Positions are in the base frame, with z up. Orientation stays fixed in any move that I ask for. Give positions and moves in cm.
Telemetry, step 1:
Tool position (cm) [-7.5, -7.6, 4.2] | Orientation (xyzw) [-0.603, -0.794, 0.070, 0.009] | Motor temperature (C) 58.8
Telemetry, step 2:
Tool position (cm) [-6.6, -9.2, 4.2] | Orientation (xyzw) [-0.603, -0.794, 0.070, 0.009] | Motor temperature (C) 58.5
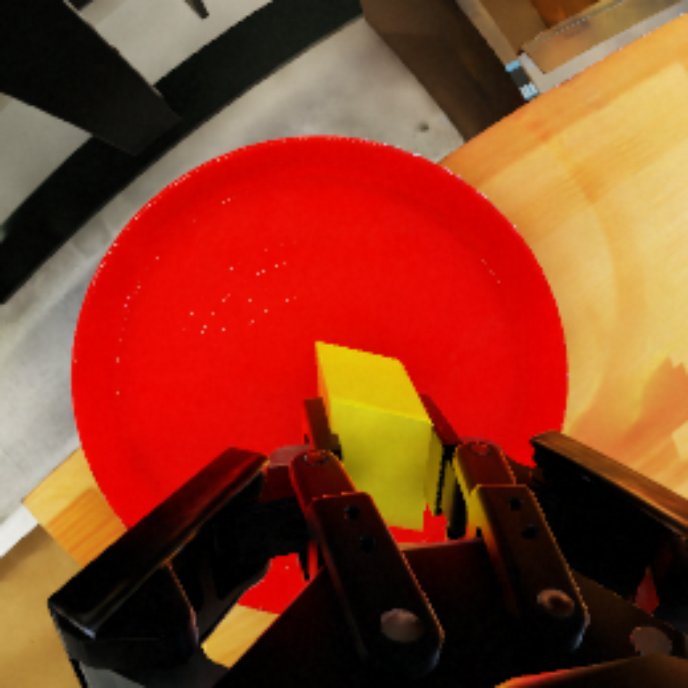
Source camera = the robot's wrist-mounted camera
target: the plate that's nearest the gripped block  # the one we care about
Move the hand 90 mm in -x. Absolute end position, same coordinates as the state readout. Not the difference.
[-15.6, -9.2, 4.2]
